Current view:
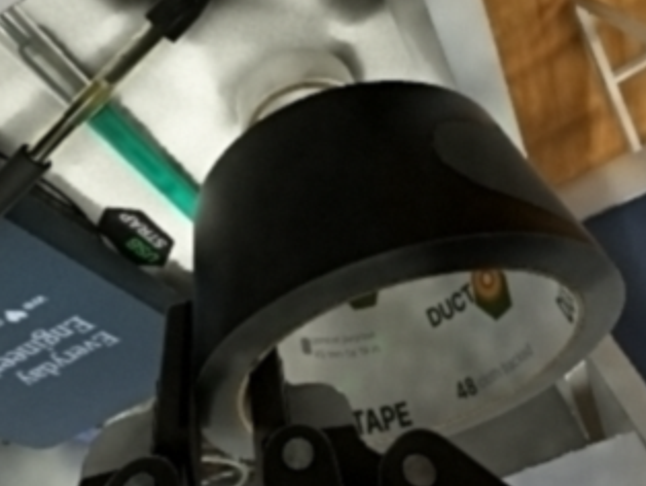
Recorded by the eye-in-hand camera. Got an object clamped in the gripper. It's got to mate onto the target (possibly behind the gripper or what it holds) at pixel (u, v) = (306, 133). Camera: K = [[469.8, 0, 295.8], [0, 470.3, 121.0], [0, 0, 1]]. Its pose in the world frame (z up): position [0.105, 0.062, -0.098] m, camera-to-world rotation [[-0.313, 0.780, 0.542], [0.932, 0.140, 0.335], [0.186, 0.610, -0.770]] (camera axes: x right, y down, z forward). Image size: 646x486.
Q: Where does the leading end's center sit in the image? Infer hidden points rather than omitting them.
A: [355, 210]
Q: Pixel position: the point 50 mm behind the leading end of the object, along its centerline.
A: [414, 378]
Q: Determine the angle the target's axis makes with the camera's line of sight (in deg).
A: 41 degrees
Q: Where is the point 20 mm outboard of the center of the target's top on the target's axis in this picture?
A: [318, 171]
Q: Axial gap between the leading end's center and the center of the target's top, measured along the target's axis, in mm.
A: 39 mm
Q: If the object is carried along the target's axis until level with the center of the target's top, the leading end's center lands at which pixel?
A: [325, 131]
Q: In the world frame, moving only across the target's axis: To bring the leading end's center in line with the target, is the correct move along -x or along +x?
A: +x
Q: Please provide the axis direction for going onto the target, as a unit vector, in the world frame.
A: [0.00, 0.00, -1.00]
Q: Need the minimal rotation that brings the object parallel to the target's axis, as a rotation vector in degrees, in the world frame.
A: [-1, -1, 0]
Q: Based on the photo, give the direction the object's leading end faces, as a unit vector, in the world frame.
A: [-0.01, 0.01, -1.00]
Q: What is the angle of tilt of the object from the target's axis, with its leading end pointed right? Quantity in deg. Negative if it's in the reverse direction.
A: 1
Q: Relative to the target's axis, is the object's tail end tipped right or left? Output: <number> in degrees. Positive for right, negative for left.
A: -1
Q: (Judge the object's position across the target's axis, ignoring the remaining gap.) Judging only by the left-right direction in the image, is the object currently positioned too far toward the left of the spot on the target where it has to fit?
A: No
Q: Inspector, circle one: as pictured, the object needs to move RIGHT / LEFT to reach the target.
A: Left
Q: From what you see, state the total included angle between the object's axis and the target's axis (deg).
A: 1 degree
